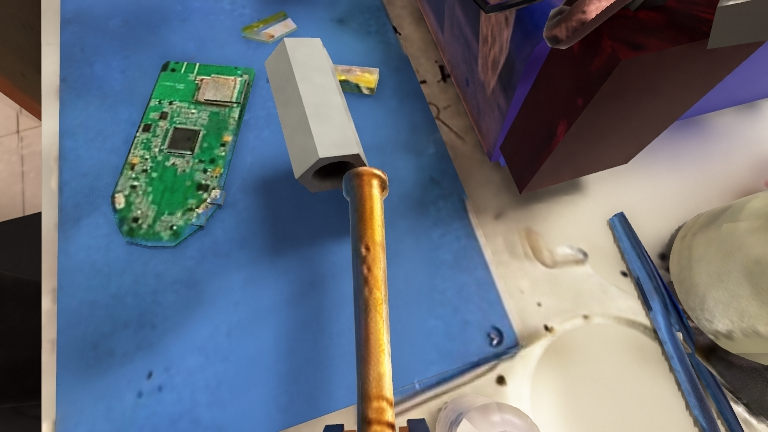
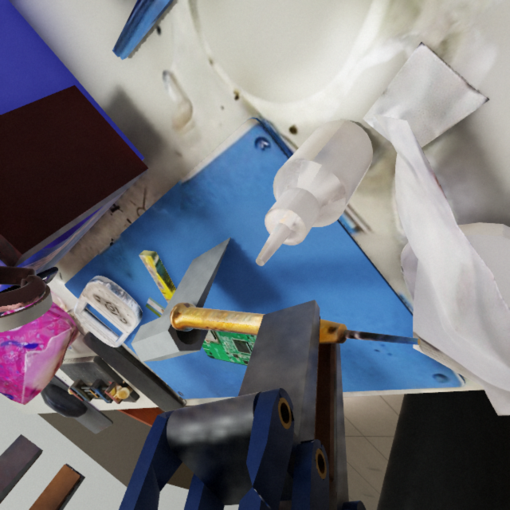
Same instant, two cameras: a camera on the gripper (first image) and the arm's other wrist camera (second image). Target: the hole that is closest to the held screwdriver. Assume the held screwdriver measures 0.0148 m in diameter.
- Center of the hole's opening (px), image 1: [333, 174]
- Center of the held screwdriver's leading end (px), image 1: [365, 176]
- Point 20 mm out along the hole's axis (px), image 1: [350, 227]
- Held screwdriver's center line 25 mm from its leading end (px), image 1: [368, 244]
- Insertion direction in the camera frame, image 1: [-0.31, -0.89, 0.35]
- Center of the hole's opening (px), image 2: [188, 330]
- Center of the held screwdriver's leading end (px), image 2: [180, 316]
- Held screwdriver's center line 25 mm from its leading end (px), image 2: [209, 319]
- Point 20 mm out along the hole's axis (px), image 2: [208, 323]
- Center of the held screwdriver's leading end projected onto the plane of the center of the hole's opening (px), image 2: [177, 317]
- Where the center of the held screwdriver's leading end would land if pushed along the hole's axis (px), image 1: [361, 166]

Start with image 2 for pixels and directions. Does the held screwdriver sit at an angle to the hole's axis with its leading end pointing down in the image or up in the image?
Up

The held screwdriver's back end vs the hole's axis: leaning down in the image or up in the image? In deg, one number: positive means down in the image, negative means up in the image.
+16

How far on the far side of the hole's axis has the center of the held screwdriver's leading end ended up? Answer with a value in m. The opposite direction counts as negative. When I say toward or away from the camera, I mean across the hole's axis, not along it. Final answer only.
-0.0044

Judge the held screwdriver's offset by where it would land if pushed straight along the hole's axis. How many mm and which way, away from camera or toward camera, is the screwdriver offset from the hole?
4.4 mm toward the camera.

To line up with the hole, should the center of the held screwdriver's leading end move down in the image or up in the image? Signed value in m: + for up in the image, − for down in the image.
-0.0087

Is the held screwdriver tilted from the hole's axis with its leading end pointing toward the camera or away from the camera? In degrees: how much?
1° toward

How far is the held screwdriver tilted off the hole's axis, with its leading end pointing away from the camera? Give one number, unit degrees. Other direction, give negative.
-1
